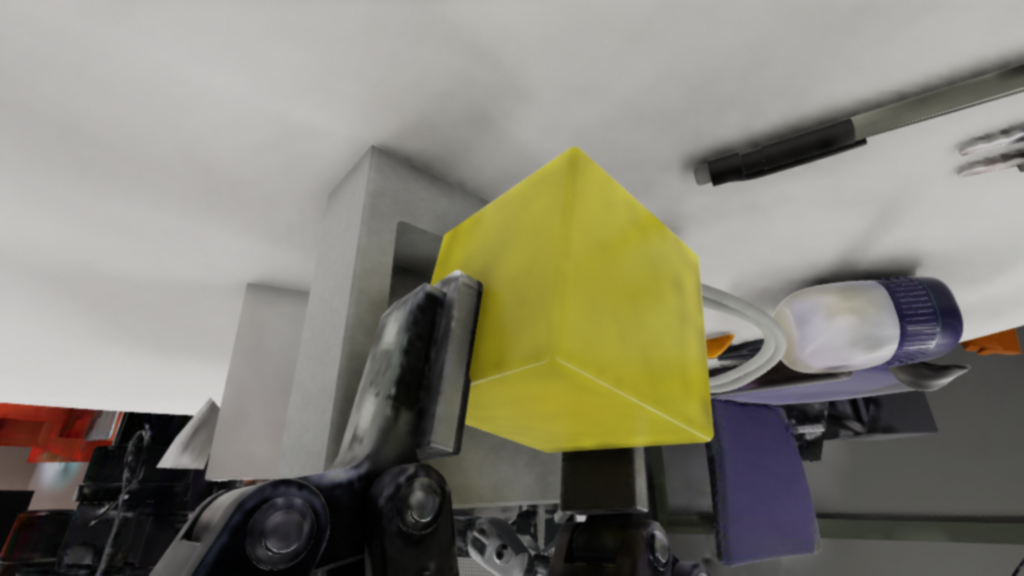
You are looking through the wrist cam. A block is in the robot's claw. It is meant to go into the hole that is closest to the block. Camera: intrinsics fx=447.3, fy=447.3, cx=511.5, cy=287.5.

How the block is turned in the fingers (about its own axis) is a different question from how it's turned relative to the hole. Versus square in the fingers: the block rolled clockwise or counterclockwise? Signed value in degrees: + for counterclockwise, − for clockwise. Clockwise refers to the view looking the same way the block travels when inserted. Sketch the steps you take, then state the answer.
Across its leading end, its midline runs from (479, 430) to (507, 272)
Square in the fingers, that would run from (480, 431) to (507, 272)
So it's rolled about 1° clockwise
Answer: -1

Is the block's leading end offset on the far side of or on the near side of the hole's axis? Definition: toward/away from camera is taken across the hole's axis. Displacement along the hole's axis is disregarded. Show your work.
Leading end at (494, 344), hole at (461, 312)
Gap along the axis ≈ 18.7 mm
Pushed straight in, it lands at (456, 356)
Its miss has a component of 19.3 px to the near side
Scale that way ≈ 2.49 px/mm
Offset = 19.3 / 2.49 = 7.8 mm
Answer: near side

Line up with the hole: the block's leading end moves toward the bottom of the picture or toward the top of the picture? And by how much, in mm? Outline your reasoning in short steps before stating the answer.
Leading end at (494, 344), hole at (461, 312)
Gap along the axis ≈ 18.7 mm
Pushed straight in, it lands at (456, 356)
Its miss has a component of 39.1 px toward the bottom of the picture
Scale that way ≈ 3.13 px/mm
Offset = 39.1 / 3.13 = 12.5 mm
Answer: up, 12.5 mm

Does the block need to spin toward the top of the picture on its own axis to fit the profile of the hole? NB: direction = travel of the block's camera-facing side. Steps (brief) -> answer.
Across its leading end, its midline runs from (479, 430) to (507, 272)
Matched to the hole, that would run from (494, 433) to (495, 266)
So it's rolled about 12° toward the top of the picture
Answer: no

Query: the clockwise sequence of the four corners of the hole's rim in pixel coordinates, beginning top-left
(397, 219), (518, 266), (519, 399), (379, 379)

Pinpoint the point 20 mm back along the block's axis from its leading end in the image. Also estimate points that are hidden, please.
(545, 327)

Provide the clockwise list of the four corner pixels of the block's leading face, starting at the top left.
(442, 233), (562, 305), (547, 454), (394, 401)

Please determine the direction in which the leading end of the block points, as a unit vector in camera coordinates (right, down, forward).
[-0.66, 0.30, 0.69]

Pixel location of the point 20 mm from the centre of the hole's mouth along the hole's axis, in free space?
(500, 295)

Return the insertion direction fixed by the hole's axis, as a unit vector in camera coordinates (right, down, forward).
[-0.66, 0.29, 0.69]

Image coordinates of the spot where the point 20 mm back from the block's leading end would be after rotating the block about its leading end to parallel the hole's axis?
(545, 327)
